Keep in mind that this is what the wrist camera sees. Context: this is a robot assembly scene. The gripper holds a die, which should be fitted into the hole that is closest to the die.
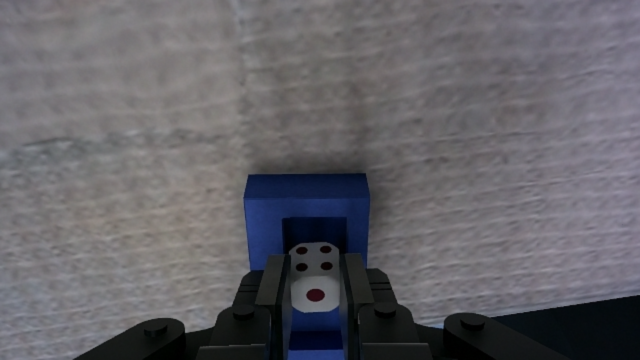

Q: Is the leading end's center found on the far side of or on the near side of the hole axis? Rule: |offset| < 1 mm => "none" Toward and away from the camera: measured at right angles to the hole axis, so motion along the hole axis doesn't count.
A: Far side
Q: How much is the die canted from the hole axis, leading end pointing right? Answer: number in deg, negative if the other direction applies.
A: 0
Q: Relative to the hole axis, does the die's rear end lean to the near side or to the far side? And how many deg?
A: Far side, 3°
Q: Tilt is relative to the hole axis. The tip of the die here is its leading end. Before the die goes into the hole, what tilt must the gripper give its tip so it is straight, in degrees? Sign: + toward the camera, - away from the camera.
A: -3°
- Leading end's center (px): (314, 259)
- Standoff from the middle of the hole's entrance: 1 mm
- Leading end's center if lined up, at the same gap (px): (315, 246)
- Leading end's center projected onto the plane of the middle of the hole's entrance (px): (314, 257)
